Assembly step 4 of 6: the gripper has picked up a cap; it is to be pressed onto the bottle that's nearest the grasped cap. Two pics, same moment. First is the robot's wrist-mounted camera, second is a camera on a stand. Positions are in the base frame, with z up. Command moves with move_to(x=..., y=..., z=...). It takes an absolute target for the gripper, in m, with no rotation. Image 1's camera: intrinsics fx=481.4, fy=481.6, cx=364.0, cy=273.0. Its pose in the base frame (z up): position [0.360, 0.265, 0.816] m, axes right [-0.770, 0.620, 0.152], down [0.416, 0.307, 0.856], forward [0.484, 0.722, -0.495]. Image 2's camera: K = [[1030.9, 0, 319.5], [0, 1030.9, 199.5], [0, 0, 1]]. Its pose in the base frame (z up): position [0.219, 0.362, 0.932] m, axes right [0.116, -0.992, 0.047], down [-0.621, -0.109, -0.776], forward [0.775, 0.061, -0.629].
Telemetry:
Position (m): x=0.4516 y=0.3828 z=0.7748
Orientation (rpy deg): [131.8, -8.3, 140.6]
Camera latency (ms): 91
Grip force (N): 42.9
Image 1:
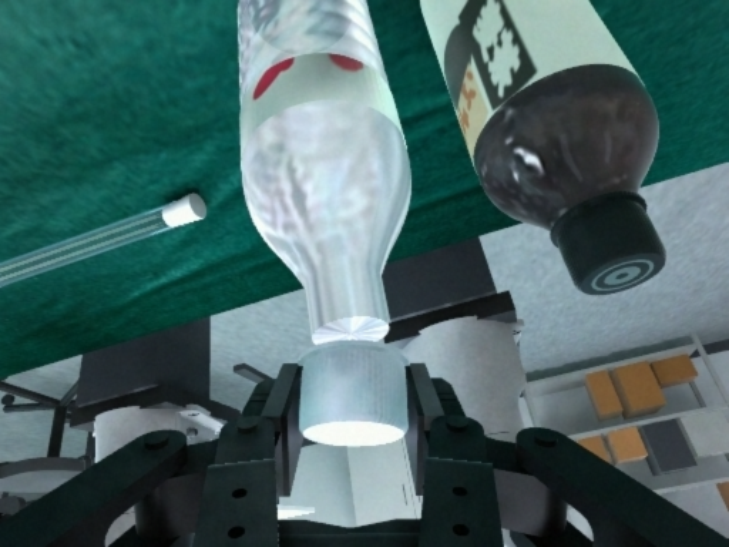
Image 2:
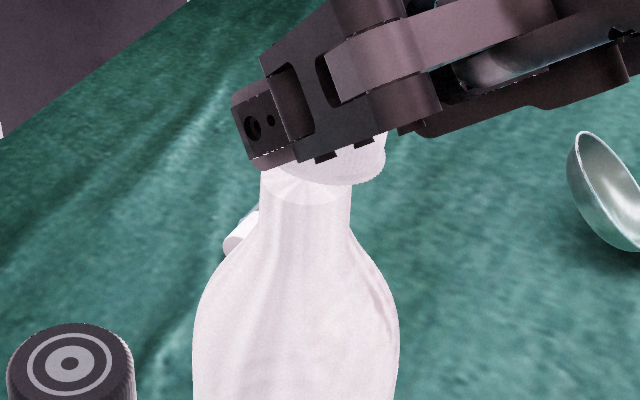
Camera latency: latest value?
91 ms
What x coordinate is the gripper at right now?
0.4516
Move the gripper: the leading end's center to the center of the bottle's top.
move_to(x=0.4546, y=0.3872, z=0.7632)
